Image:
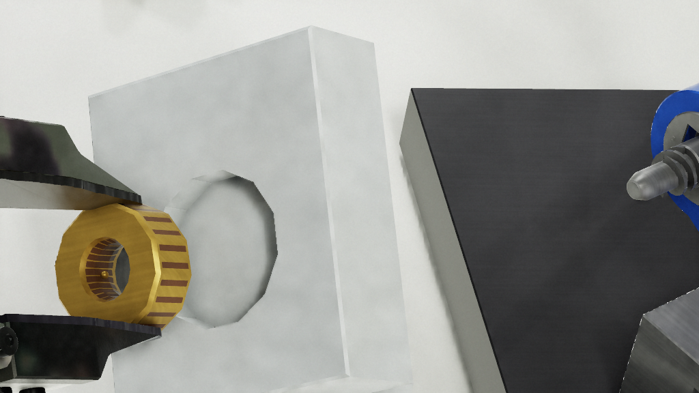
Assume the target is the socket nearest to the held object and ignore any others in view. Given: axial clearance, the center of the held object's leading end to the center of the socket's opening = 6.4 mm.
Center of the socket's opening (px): x=214, y=249
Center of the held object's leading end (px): x=140, y=271
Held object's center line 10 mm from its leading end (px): x=110, y=269
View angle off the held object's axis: 39°
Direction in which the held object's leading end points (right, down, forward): [0.56, 0.05, 0.83]
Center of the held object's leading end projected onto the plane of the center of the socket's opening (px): x=159, y=273
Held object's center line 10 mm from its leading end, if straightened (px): x=109, y=266
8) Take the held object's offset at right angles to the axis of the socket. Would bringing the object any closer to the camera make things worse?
No
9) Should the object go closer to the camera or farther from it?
Closer
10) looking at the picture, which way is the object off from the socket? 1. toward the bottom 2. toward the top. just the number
1
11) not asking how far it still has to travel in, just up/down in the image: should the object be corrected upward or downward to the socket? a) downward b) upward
b
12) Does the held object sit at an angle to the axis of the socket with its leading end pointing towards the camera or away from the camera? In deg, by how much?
Away, 2°
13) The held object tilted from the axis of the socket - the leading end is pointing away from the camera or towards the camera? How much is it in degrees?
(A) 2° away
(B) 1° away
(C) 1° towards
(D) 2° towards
A
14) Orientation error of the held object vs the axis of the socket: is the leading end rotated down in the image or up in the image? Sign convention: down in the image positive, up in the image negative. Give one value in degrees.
-4
